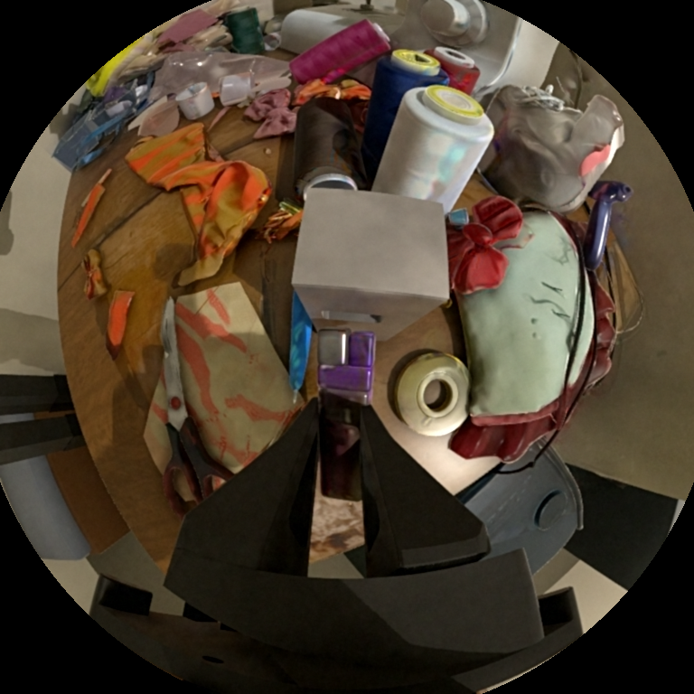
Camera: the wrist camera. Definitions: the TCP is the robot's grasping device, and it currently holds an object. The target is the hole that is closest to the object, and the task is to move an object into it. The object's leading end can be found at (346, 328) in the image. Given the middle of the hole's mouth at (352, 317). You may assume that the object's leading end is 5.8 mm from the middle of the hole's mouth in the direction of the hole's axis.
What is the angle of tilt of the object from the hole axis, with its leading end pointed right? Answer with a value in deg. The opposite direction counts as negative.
-3

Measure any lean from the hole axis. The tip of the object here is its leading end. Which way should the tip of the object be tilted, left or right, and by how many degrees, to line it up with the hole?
Right, 3 degrees

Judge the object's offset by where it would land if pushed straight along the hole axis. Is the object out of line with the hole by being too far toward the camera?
Yes

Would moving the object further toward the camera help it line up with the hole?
No

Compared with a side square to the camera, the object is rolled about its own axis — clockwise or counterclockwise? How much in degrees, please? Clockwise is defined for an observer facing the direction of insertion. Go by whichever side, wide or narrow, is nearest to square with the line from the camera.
Counterclockwise, 11°

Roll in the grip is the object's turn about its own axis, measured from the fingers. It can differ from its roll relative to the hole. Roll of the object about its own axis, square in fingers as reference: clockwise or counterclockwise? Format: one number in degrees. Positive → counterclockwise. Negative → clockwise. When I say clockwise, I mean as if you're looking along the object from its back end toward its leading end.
11

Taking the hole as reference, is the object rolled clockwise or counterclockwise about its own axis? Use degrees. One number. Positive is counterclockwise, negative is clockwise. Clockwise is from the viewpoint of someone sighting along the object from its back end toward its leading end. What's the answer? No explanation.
12

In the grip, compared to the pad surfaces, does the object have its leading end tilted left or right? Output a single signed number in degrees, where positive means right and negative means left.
1

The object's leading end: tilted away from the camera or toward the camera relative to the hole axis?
Toward

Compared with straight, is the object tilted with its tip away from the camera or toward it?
It's tilted with its tip toward the camera.
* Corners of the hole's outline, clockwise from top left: (321, 310), (386, 315), (379, 323), (323, 318)
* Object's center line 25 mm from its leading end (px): (345, 389)
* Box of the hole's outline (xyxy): [321, 310, 386, 323]
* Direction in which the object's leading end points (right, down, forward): [0.03, -0.99, -0.17]
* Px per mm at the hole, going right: 2.4
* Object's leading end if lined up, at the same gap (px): (351, 331)
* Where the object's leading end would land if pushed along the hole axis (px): (347, 314)
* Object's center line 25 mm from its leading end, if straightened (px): (341, 392)
